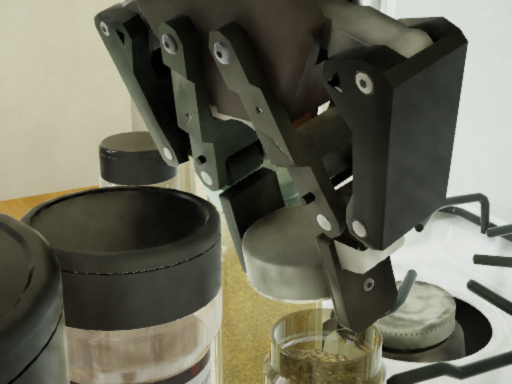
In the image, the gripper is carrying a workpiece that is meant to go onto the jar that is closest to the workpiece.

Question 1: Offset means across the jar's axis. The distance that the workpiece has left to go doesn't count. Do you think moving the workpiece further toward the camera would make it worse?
No

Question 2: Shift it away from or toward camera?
Toward

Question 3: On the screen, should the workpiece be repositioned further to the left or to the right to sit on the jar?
It should be repositioned further to the right.

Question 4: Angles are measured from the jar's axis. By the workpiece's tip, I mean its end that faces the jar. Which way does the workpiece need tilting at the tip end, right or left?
Left

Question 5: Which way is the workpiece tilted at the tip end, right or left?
Right

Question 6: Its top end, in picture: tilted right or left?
left

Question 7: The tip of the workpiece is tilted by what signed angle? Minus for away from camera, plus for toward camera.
-6.6°

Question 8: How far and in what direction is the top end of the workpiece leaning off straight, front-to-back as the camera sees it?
6.6° toward the camera
